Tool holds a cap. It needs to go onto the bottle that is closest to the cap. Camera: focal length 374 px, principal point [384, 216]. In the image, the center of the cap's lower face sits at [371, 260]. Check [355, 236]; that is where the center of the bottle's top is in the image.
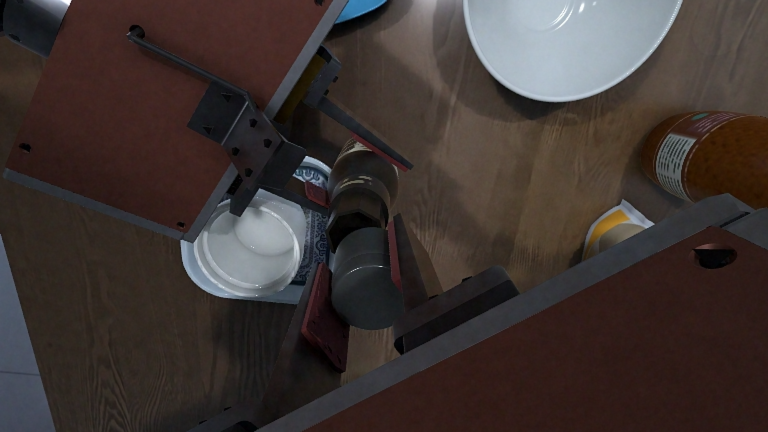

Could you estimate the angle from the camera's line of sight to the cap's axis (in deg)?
31.6

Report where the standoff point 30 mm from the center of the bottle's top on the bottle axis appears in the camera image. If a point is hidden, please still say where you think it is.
[349, 272]

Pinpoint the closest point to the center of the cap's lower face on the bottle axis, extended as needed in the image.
[354, 242]

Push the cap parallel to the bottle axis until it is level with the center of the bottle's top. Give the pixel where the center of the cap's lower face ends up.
[372, 254]

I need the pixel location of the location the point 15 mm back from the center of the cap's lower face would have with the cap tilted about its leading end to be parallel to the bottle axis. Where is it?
[370, 278]

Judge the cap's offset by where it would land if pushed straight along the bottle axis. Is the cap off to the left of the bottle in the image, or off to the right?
It's off to the right.

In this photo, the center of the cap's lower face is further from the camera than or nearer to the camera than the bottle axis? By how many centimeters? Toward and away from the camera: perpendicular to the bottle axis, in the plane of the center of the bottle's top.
0.7 cm further

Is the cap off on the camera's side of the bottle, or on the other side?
the other side

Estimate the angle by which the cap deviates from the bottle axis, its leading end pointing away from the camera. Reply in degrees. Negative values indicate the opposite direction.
-3.1

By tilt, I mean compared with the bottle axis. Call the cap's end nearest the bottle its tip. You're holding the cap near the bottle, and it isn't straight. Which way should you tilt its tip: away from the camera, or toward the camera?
away

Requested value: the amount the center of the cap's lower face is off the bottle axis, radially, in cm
1.1
